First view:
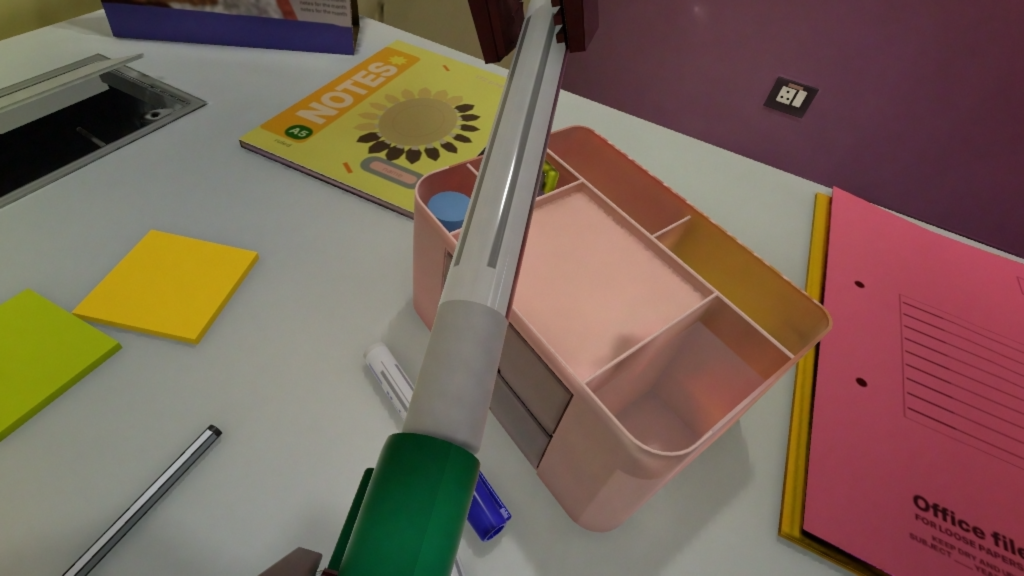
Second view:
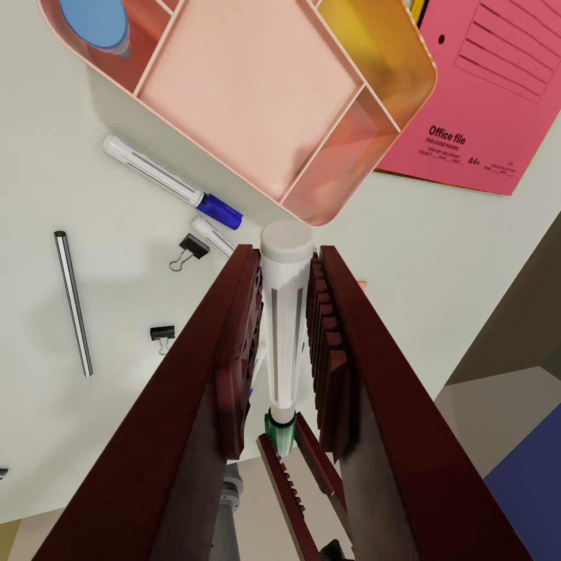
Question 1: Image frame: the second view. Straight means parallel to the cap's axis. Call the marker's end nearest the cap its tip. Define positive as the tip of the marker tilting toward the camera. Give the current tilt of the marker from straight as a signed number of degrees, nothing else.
-7.6
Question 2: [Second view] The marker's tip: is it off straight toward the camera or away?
Away, by 7.6°.
